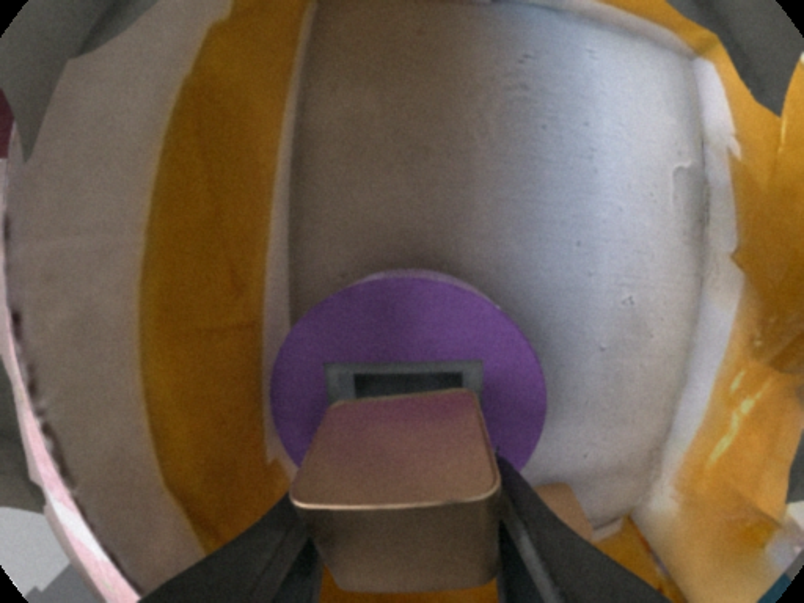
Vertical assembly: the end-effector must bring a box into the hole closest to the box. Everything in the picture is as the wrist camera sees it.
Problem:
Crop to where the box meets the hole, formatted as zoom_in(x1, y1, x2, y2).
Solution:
zoom_in(230, 323, 510, 603)
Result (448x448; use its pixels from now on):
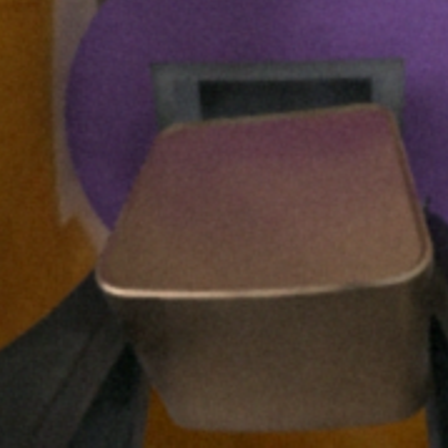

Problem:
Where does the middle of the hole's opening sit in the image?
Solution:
[279, 160]

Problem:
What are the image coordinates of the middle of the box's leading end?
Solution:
[286, 191]

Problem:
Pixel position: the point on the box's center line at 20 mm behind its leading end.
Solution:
[283, 257]

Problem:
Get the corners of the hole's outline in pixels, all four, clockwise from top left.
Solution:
[170, 80], [384, 76], [378, 226], [190, 225]

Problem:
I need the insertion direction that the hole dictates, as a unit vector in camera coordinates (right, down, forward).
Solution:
[0.07, -0.18, 0.98]

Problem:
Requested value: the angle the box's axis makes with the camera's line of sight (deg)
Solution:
39

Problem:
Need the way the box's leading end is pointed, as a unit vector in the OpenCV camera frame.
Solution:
[0.05, -0.24, 0.97]

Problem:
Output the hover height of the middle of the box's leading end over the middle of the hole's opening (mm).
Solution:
12.2

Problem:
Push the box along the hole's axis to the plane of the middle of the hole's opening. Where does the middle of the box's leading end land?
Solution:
[289, 162]

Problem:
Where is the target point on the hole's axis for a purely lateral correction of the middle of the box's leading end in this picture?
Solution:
[276, 189]

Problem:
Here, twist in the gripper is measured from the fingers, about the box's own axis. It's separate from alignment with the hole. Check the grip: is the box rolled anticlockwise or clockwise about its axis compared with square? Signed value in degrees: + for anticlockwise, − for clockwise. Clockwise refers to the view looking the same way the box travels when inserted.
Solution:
8

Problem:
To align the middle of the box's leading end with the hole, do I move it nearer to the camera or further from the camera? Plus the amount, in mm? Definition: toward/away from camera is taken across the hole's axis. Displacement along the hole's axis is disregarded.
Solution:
0.2 mm nearer

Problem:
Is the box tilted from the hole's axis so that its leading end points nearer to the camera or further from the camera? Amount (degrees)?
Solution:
4° nearer

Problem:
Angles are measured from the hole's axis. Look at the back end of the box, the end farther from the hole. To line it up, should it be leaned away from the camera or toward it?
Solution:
Toward it

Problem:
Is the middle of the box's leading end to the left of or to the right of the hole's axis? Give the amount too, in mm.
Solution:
2.3 mm right

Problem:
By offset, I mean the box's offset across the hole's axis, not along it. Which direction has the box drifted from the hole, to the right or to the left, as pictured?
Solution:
It has drifted to the right.

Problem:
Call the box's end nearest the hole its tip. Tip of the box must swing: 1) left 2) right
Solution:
2

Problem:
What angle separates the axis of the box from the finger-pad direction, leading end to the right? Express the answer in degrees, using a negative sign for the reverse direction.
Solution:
1

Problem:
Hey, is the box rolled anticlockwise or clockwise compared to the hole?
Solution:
Anticlockwise

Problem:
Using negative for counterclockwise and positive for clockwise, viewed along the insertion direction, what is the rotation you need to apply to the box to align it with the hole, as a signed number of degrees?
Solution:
+6°

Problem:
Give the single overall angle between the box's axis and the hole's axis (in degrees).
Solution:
4
